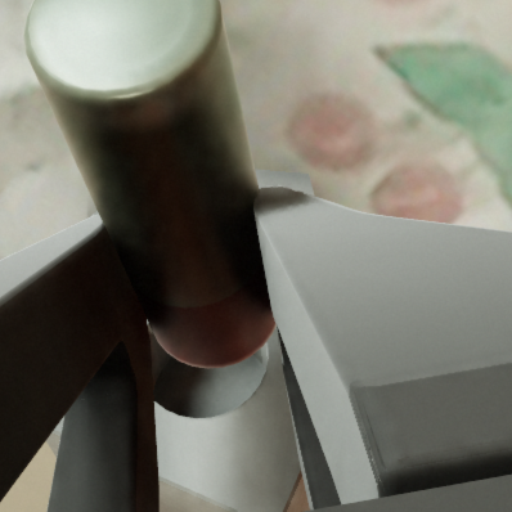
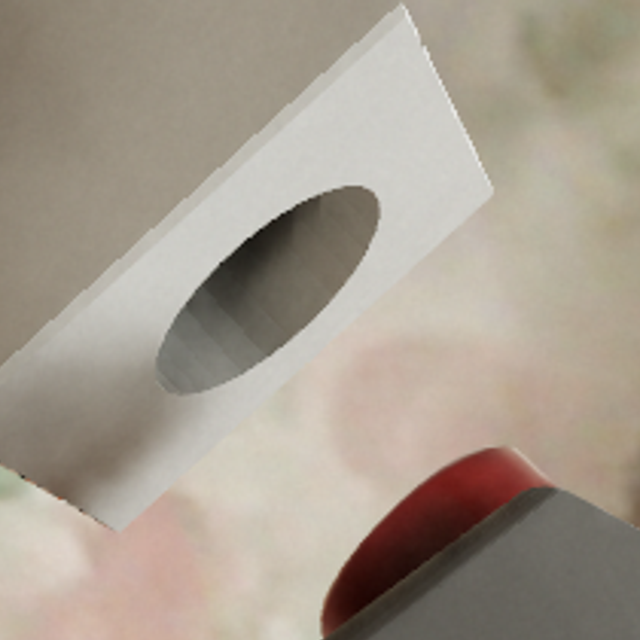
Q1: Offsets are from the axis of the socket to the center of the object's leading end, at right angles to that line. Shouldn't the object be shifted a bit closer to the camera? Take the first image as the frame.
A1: No
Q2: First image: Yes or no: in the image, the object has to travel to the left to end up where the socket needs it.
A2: Yes
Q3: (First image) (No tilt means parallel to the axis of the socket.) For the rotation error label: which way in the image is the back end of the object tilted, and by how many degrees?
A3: Left, 3.3°
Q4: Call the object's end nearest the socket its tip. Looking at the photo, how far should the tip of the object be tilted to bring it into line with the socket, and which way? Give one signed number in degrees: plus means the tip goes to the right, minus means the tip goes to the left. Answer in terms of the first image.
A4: -3.3°
